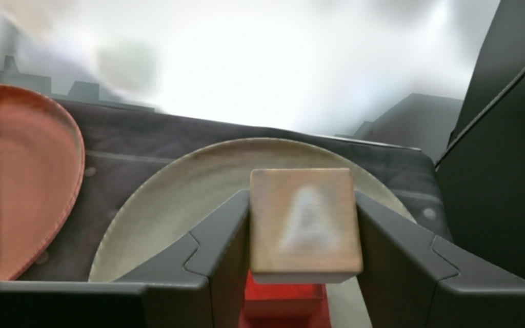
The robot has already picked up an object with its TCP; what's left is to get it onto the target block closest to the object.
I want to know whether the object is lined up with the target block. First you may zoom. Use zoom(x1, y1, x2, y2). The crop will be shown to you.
zoom(190, 138, 380, 328)
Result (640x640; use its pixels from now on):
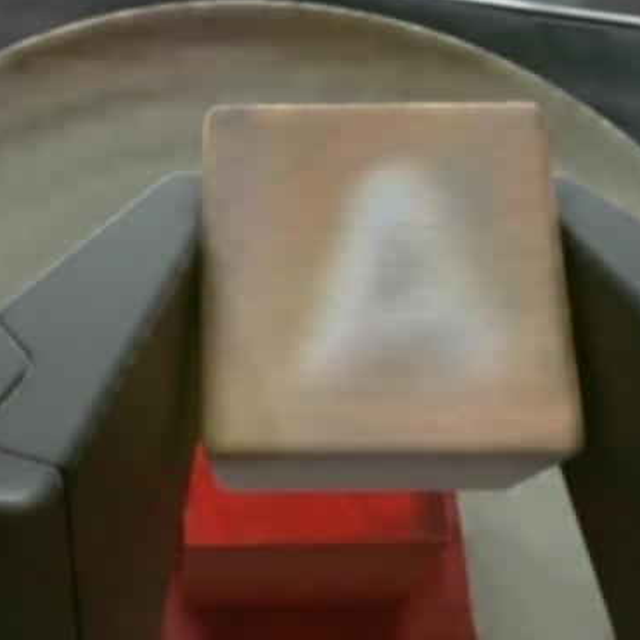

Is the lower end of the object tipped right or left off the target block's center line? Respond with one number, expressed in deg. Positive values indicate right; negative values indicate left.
1

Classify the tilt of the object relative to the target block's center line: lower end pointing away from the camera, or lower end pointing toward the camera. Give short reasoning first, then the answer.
Lower end at (358, 343)
20 mm back along its center line: (374, 294)
If it were straight, that would be at (390, 249)
The difference has a component of 44.8 px toward the camera
At about 9.92 px/mm, that's 44.8 / 9.92 = 4.5 mm
Its top leans asin(4.5 / 20) = 13° that way, so its lower end points away from the camera
Answer: away

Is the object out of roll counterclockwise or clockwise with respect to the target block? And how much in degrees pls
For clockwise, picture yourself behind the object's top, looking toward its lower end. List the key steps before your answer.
Across its lower end, its midline runs from (217, 344) to (500, 342)
Matched to the target block, that would run from (217, 347) to (499, 339)
So it's rolled about 1° clockwise
Answer: clockwise, 1°

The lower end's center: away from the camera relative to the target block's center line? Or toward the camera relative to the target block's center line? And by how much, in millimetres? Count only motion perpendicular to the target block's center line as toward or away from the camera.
0.0 mm

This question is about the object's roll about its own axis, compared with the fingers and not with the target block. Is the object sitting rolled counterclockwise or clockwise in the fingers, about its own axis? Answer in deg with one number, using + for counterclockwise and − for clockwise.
1

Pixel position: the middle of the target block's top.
(310, 413)

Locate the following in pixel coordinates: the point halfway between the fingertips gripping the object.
(344, 226)

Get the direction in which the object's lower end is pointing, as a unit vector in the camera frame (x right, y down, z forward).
[0.02, 0.42, 0.91]

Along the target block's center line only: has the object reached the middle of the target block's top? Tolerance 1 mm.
no

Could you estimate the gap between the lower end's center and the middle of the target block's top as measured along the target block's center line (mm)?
22.1 mm

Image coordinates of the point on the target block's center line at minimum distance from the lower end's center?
(333, 334)

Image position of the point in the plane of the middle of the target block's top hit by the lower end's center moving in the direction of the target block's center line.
(332, 421)
